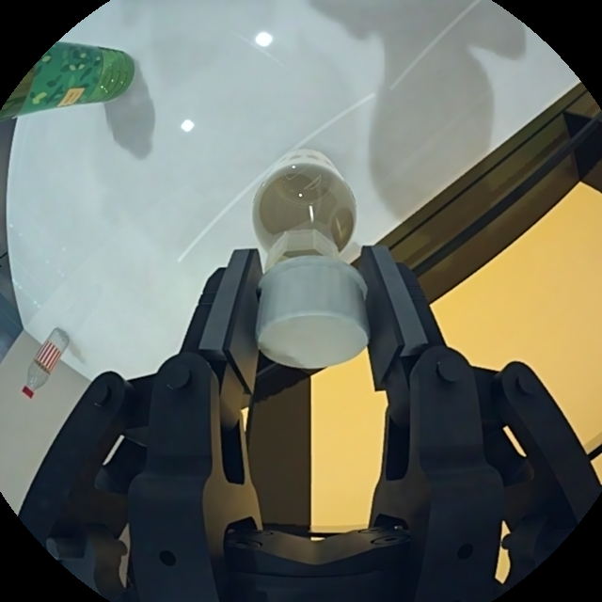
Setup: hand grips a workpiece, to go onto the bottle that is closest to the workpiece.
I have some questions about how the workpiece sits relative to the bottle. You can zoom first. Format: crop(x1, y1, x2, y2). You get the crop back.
crop(230, 200, 400, 370)
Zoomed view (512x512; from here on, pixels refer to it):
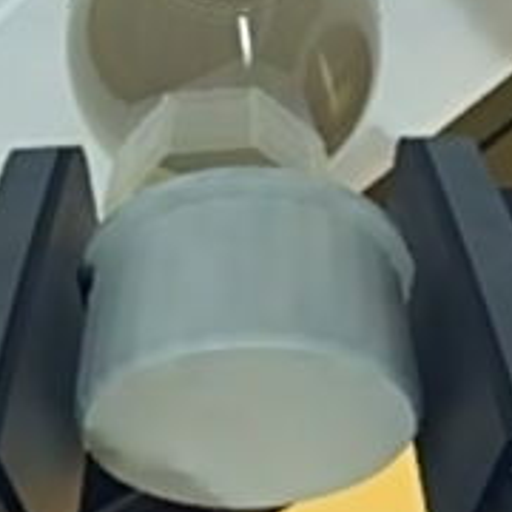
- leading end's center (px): [245, 295]
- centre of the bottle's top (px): [220, 239]
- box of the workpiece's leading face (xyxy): [76, 167, 413, 386]
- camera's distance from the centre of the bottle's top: 8.0 cm
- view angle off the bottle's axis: 35°
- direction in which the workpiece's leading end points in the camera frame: [0.00, -0.78, 0.63]
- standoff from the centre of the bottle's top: 10 mm
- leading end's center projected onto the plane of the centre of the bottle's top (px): [244, 238]
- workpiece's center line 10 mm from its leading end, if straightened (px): [247, 368]
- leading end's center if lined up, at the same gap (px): [220, 297]

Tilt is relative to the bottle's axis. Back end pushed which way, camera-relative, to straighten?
Toward the camera.

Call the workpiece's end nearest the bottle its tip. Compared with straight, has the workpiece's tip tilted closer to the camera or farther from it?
Closer to the camera.

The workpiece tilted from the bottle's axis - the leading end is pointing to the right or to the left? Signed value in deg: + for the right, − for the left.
0

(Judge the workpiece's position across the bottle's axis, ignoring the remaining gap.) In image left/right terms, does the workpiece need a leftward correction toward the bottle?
Yes

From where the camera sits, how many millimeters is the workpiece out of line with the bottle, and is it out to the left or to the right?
2 mm, to the right
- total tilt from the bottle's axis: 11°
